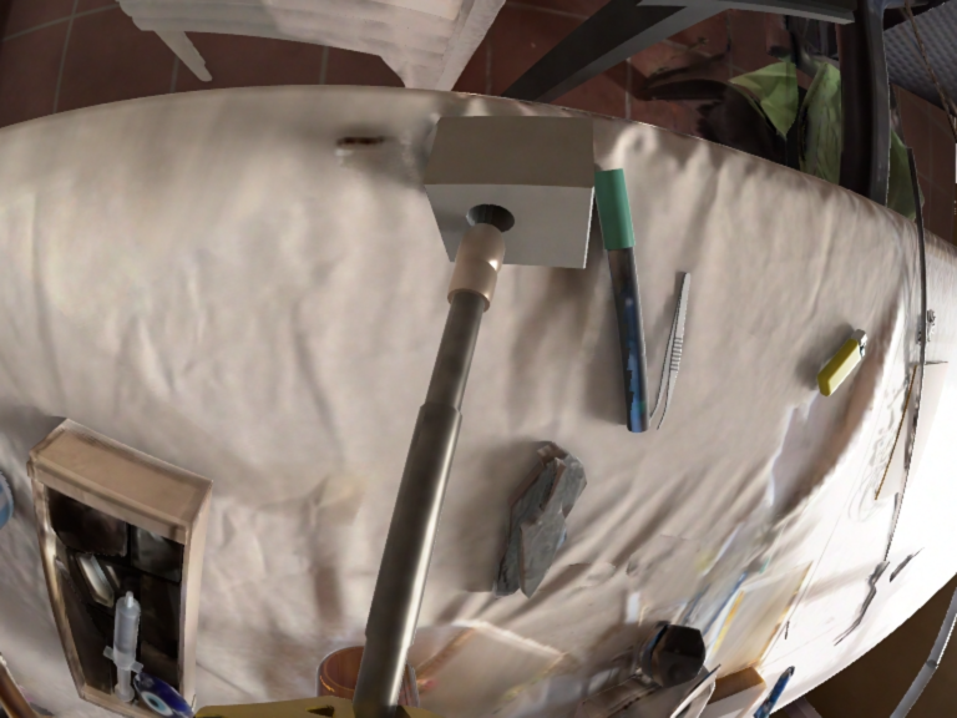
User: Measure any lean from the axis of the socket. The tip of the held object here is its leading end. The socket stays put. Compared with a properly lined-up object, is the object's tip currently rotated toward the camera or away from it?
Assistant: The tip is rotated 7.2° away from the camera.
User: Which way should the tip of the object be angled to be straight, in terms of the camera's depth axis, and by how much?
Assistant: Toward the camera, 7.2°
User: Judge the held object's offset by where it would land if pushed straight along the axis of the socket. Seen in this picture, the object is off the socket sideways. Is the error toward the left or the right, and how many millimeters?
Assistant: Toward the left, 0.7 mm
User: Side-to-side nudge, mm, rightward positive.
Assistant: 0.7 mm
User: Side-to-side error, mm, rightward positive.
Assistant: -0.7 mm
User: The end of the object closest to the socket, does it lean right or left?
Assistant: It leans right.
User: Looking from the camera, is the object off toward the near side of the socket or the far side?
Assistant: Far side
